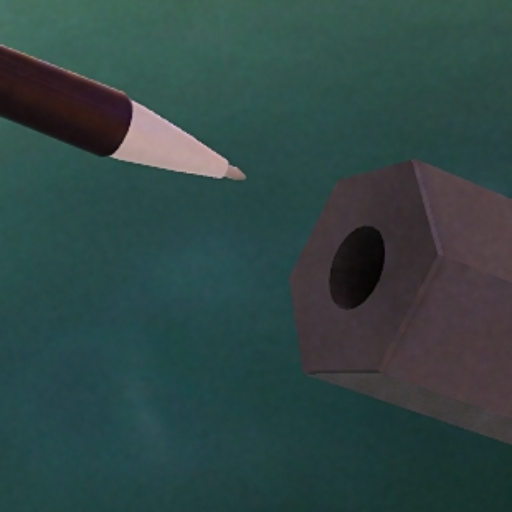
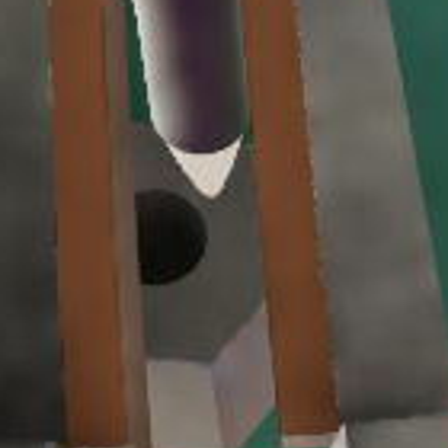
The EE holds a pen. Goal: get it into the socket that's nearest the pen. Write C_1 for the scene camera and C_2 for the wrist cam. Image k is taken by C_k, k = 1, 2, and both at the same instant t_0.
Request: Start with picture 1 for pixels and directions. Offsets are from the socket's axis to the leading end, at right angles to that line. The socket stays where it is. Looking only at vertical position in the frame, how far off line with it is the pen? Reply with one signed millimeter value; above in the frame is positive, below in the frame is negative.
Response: +6.0 mm
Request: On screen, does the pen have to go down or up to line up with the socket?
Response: Down
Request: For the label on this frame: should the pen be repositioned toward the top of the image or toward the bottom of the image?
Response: Bottom
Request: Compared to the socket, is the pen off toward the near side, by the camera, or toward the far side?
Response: Toward the far side, 4.8 mm.
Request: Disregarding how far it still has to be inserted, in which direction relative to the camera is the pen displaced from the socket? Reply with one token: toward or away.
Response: away
